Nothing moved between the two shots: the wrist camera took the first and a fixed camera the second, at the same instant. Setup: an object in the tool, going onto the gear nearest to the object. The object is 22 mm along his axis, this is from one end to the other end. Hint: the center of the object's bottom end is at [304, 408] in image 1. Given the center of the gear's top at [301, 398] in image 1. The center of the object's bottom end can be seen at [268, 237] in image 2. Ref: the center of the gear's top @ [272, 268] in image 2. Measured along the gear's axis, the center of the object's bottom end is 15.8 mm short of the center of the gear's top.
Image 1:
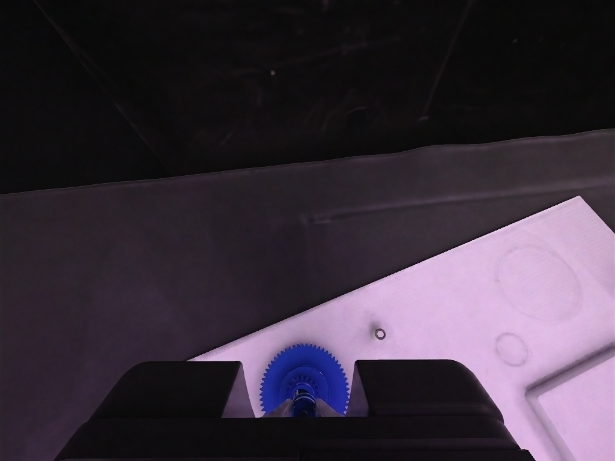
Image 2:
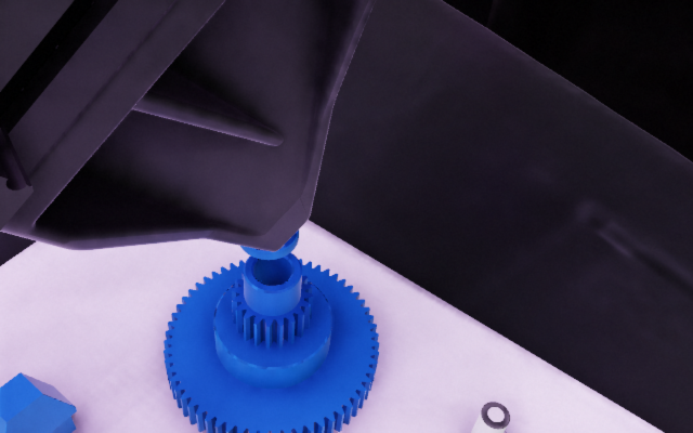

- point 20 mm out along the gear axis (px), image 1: [300, 403]
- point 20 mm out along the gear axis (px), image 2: [273, 216]
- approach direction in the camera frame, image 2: [-0.08, 0.68, 0.73]
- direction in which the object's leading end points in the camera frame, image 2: [-0.09, 0.67, 0.74]
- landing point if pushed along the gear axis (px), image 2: [268, 278]
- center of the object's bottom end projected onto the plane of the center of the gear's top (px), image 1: [305, 403]
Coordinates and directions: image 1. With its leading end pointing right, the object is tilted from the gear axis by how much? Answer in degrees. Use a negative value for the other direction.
-1.1
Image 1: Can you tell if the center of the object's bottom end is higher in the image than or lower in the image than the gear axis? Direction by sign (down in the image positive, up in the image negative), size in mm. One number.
+2.5
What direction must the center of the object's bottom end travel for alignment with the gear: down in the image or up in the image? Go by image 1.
up
